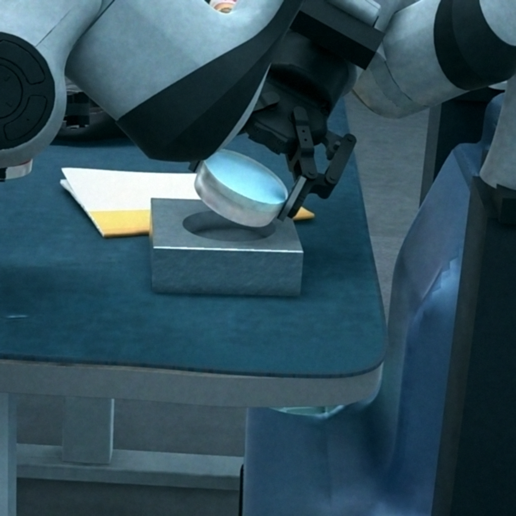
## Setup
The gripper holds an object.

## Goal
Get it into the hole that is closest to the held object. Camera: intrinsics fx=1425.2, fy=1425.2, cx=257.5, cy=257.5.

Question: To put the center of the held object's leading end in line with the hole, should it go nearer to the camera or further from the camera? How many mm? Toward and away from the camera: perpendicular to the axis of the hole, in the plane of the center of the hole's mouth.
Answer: Unclear from this view: probably between 2 mm nearer and 10 mm further. I'd look again from closer, or from another side.
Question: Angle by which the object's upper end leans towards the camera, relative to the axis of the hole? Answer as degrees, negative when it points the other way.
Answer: 8
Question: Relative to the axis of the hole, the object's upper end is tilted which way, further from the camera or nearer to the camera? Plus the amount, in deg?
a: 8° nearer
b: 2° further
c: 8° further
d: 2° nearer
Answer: a
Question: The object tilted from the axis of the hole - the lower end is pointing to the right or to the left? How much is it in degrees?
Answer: 23° left
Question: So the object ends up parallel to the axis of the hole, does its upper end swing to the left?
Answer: yes
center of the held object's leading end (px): [232, 201]
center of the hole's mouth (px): [229, 225]
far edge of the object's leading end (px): [235, 183]
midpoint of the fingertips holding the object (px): [236, 192]
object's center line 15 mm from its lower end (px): [240, 187]
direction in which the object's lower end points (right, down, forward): [-0.44, 0.79, 0.43]
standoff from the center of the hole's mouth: 22 mm
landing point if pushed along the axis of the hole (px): [230, 225]
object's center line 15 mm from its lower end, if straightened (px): [233, 184]
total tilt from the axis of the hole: 24°
